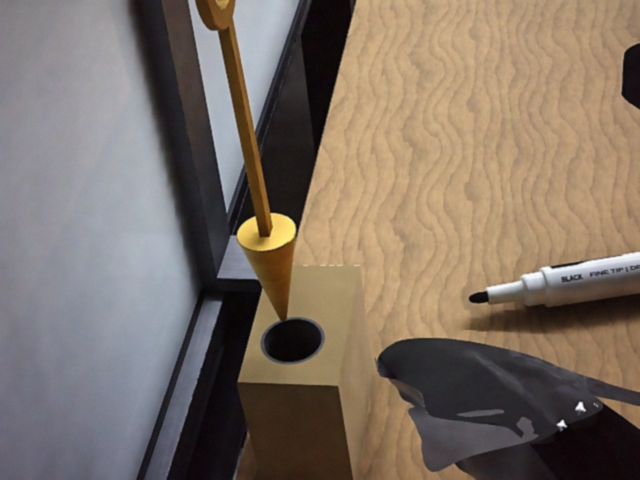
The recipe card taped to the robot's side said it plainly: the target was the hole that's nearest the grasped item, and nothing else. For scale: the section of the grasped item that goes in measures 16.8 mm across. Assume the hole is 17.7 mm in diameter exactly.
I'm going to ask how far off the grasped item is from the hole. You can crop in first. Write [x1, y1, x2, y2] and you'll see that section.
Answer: [180, 200, 390, 410]
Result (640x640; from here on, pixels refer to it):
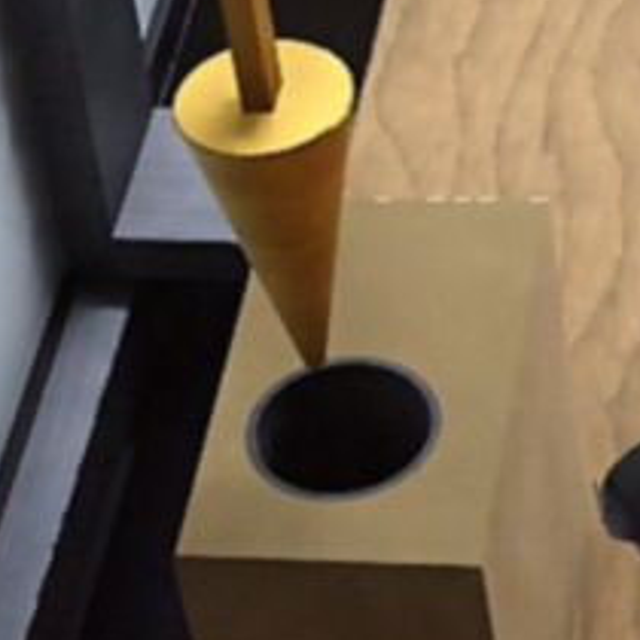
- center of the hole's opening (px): (342, 427)
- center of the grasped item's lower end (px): (315, 363)
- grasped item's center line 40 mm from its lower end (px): (252, 45)
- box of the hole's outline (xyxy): [255, 363, 431, 493]
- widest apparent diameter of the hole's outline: 179 px
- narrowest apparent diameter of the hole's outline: 128 px
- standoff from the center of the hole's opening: 7.7 mm
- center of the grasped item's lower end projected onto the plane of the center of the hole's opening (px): (326, 418)
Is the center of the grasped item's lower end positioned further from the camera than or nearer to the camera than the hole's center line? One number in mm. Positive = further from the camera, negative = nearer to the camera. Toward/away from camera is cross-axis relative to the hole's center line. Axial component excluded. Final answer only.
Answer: 1.7
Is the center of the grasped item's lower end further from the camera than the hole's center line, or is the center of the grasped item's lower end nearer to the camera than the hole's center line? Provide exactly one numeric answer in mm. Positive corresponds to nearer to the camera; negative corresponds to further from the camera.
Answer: -1.7
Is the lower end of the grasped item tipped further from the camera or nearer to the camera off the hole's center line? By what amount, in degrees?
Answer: nearer, 2°
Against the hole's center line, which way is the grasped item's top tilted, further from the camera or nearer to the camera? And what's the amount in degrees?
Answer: further, 2°
